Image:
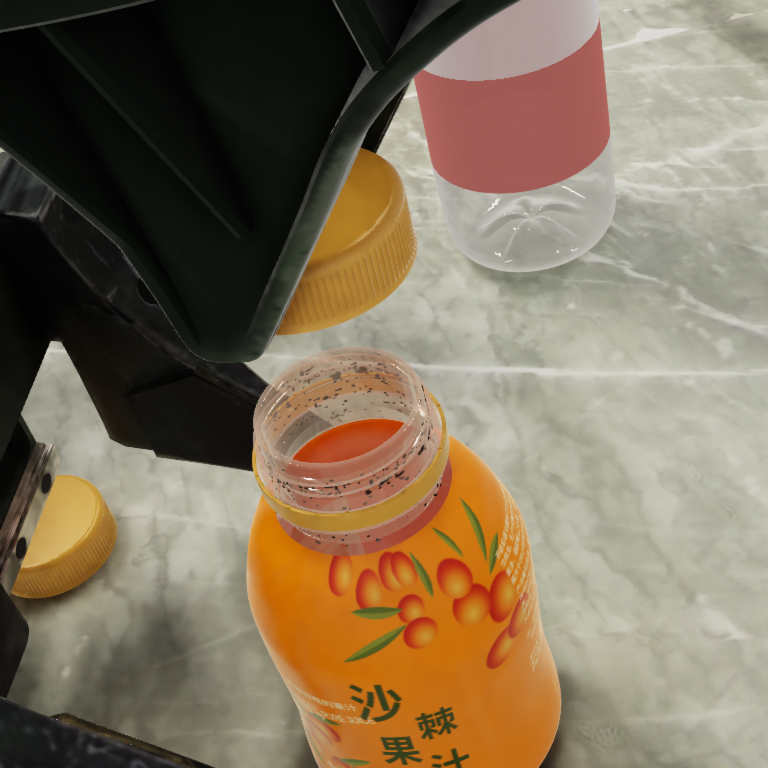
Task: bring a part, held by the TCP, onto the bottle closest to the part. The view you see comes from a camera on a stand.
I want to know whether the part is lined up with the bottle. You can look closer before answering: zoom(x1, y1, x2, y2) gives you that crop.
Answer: zoom(200, 110, 650, 560)
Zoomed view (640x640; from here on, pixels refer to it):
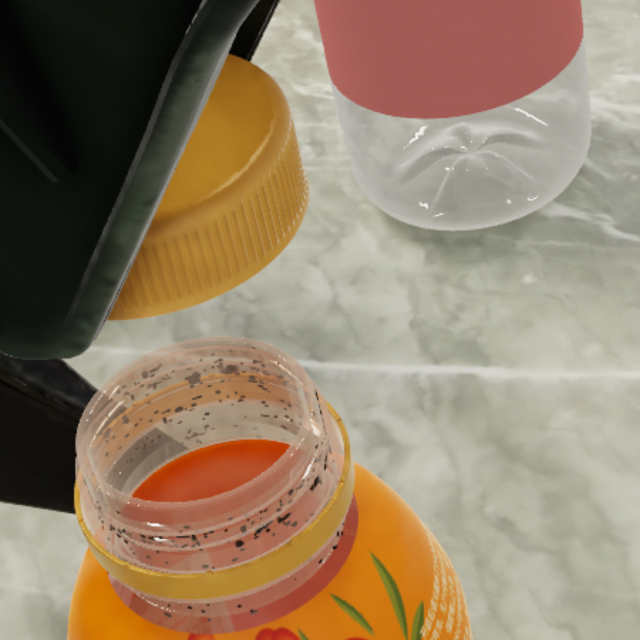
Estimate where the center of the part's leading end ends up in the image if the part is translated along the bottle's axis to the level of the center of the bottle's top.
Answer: (212, 408)
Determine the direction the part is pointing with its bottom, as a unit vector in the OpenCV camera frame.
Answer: [0.19, 0.72, 0.66]
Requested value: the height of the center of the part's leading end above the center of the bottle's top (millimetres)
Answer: 34.5 mm
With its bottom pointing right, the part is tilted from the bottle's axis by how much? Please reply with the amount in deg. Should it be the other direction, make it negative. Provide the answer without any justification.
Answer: -1
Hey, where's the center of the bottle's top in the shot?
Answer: (194, 418)
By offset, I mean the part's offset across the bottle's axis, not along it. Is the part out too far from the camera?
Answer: Yes
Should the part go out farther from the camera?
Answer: No
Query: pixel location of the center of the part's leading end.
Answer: (152, 215)
